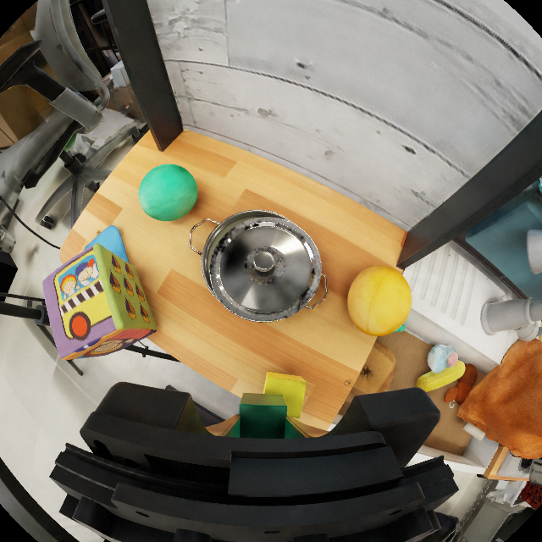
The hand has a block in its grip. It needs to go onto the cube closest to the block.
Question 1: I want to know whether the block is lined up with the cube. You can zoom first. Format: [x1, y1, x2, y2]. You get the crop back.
[200, 320, 370, 490]
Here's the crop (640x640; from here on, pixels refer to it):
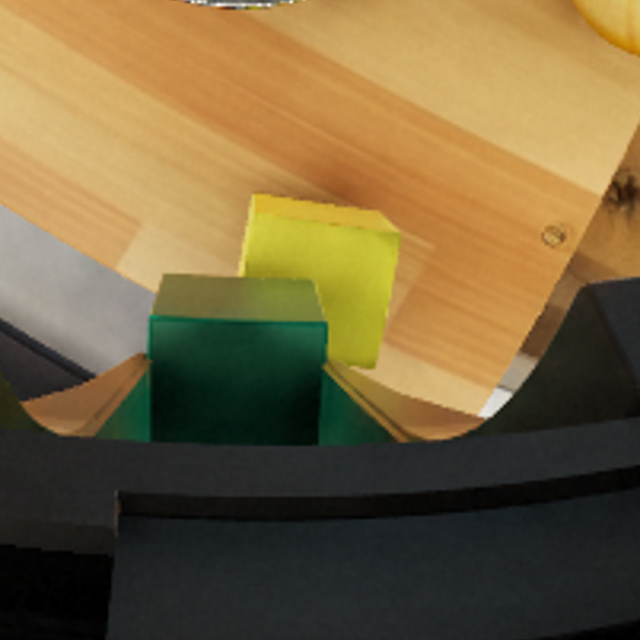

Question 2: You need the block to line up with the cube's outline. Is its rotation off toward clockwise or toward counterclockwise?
It's off toward counterclockwise.

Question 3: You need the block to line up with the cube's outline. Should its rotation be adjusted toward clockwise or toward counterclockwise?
It should be adjusted toward clockwise.

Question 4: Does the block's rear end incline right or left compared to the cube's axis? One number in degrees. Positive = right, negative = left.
0

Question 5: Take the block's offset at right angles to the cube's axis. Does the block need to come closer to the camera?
Yes.

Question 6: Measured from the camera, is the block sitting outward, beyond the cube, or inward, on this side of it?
Outward

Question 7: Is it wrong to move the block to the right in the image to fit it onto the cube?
No

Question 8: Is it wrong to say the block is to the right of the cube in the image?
Yes

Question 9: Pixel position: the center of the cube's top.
(316, 294)

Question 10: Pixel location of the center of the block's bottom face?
(235, 344)

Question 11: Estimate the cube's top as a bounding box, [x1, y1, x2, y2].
[227, 211, 403, 371]

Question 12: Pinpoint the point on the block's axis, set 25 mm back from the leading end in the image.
(235, 391)

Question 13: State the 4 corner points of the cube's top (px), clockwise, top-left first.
(253, 211), (403, 233), (376, 371), (227, 351)

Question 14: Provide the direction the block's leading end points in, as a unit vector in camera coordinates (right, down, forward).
[-0.03, 0.23, 0.97]

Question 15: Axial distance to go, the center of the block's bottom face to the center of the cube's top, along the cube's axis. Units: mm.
4.0 mm

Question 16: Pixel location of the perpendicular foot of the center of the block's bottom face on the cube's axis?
(317, 299)

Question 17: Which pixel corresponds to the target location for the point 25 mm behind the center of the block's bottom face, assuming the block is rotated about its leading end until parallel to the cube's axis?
(233, 388)

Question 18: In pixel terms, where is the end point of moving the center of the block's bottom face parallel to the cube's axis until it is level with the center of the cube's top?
(235, 338)

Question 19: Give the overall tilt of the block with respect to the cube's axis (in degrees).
1°
